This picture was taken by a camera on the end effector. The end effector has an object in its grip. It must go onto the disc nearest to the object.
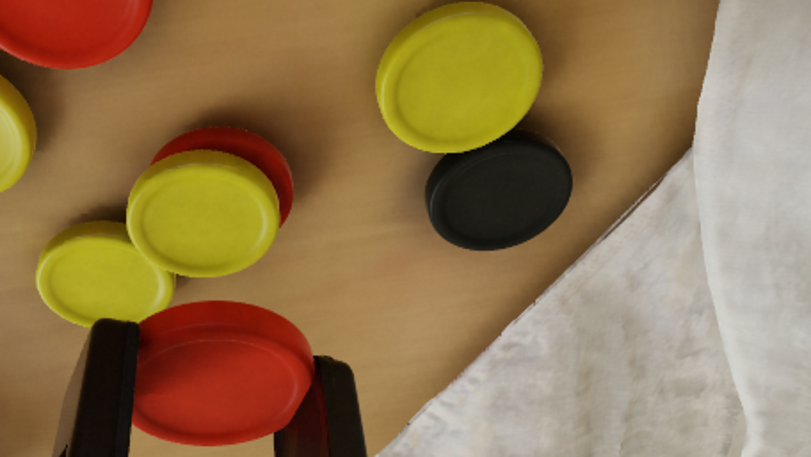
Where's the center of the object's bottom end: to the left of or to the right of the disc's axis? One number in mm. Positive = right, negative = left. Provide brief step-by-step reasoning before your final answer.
Leading end at (214, 363), disc at (203, 226)
Gap along the axis ≈ 38.7 mm
Pushed straight on, it lands at (214, 205)
Its miss has a component of 10.5 px right
Scale that way ≈ 4.91 px/mm
Offset = 10.5 / 4.91 = 2.1 mm
=> +2.1
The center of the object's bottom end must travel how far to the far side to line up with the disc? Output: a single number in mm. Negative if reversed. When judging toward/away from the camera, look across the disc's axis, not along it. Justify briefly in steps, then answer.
Leading end at (214, 363), disc at (203, 226)
Gap along the axis ≈ 38.7 mm
Pushed straight on, it lands at (214, 205)
Its miss has a component of 20.2 px to the near side
Scale that way ≈ 3.68 px/mm
Offset = 20.2 / 3.68 = 5.5 mm
=> +5.5
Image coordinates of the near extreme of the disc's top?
(204, 164)
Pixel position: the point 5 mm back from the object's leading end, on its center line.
(214, 390)
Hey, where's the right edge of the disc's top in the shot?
(280, 226)
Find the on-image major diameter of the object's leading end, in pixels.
200 px
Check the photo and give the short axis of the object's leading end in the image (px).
121 px
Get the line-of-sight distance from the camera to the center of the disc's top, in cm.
15.0 cm
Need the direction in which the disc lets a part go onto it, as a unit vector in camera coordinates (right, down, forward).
[-0.06, -0.61, 0.79]
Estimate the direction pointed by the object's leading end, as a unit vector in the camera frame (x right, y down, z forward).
[-0.07, -0.63, 0.77]
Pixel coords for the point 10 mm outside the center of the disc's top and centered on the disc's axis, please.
(203, 260)
